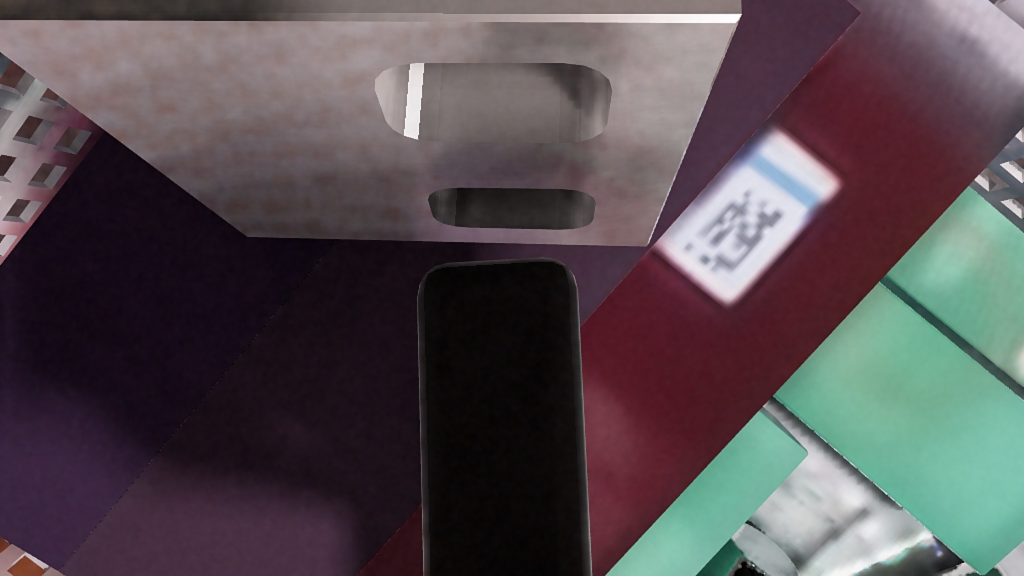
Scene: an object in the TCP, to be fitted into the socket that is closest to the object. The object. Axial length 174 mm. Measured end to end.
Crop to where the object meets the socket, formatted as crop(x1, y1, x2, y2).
crop(170, 26, 720, 576)
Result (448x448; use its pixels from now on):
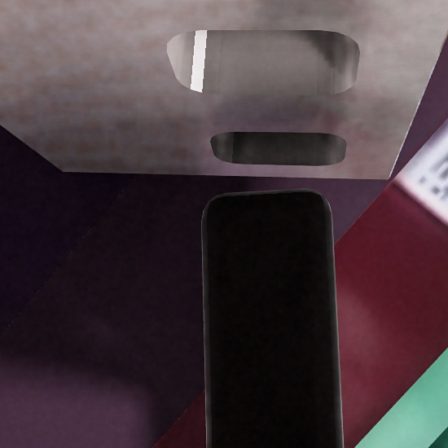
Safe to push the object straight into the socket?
No. Swing the object's rear end 5° to the left, pivoting on its leading end. Shift the object 2 mm to the right and 4 mm toward the viewer. Then guide it straight in.
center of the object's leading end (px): (265, 195)
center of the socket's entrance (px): (277, 149)
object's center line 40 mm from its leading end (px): (274, 422)
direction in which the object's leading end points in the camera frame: [-0.04, -0.97, 0.22]
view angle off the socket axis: 70°
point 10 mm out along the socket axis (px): (275, 202)
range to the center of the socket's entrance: 11.0 cm
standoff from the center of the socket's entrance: 8 mm
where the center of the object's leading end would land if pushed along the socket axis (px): (267, 156)
